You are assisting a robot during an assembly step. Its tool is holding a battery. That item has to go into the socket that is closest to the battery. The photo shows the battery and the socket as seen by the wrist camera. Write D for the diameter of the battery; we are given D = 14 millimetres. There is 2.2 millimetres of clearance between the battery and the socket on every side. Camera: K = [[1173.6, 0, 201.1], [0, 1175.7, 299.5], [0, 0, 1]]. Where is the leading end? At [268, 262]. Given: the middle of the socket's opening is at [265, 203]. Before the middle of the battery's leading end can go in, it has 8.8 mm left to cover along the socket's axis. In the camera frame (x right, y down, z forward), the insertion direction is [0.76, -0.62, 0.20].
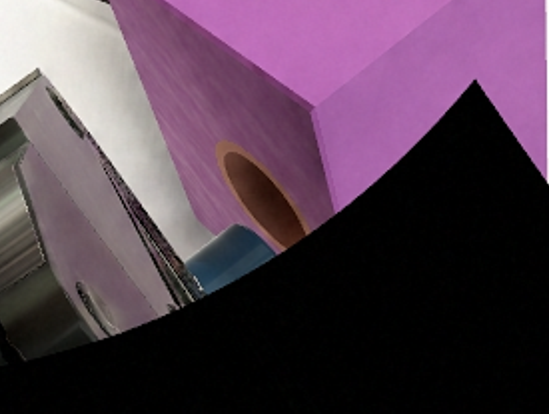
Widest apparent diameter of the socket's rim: 127 px
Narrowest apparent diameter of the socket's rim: 37 px
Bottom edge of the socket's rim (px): [305, 253]
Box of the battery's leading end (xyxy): [234, 220, 302, 304]
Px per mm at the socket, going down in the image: 6.9
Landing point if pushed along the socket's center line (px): [317, 222]
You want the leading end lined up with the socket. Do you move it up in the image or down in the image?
Up
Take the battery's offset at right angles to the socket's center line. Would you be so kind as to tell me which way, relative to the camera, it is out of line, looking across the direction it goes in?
Toward the camera
